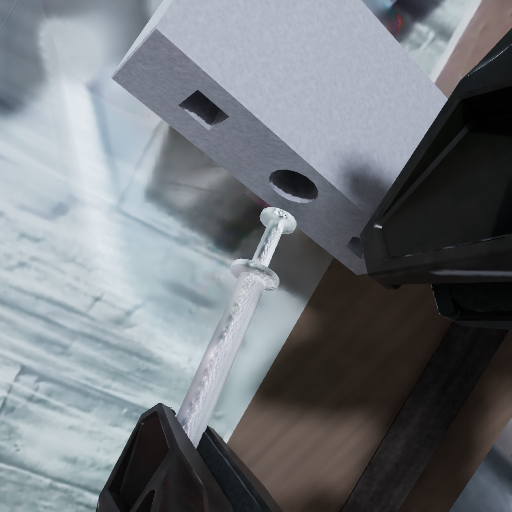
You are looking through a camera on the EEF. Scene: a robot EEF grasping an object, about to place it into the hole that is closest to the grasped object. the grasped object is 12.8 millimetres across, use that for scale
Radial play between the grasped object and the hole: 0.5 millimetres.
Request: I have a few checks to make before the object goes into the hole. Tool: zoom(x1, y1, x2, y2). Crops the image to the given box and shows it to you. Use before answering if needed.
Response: zoom(190, 150, 430, 390)
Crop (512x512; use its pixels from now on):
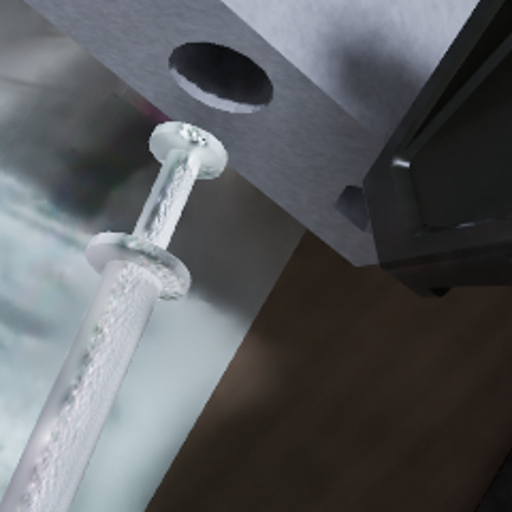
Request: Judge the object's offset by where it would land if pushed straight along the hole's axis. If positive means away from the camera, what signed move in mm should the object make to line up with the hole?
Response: -3.9 mm
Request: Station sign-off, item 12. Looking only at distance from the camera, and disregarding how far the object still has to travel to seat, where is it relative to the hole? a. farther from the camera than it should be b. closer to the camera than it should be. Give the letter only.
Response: a
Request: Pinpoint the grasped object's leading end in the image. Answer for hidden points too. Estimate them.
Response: (190, 146)
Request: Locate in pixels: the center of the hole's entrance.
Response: (220, 78)
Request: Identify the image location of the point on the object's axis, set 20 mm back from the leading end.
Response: (131, 281)
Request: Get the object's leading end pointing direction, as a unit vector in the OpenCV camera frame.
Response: [0.36, -0.83, 0.43]
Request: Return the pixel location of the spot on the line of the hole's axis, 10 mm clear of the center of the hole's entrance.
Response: (192, 142)
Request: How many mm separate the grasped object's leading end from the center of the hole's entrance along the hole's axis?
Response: 8.4 mm
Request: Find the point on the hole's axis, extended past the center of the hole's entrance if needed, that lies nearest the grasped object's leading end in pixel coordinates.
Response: (197, 132)
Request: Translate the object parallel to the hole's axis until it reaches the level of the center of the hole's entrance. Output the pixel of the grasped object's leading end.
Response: (213, 93)
